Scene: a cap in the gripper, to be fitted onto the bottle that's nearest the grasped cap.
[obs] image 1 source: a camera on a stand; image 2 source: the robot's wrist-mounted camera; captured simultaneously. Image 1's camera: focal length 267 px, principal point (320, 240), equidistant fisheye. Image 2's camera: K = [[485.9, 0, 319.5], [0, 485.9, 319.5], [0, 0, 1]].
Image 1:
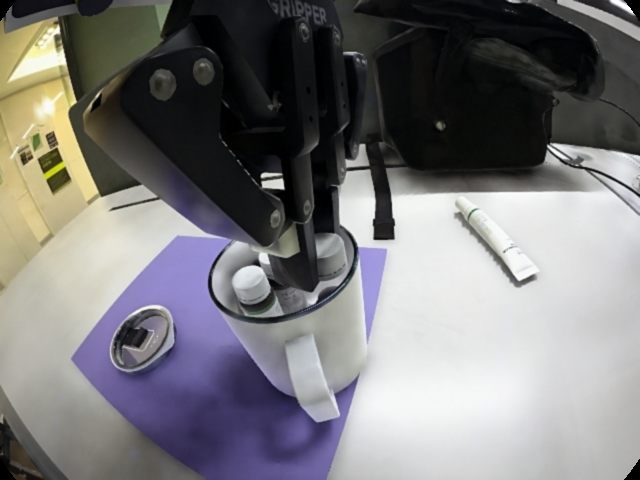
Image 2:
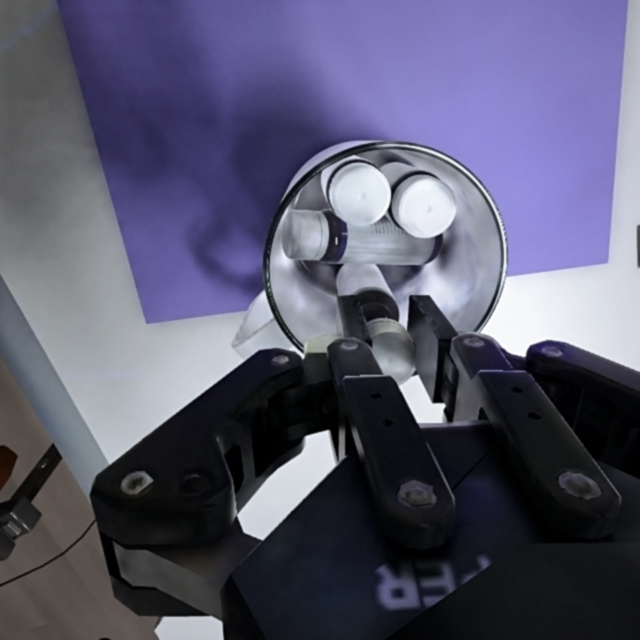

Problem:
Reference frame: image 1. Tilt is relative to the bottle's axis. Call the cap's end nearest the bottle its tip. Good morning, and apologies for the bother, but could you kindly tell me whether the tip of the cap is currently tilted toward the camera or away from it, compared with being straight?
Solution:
Toward
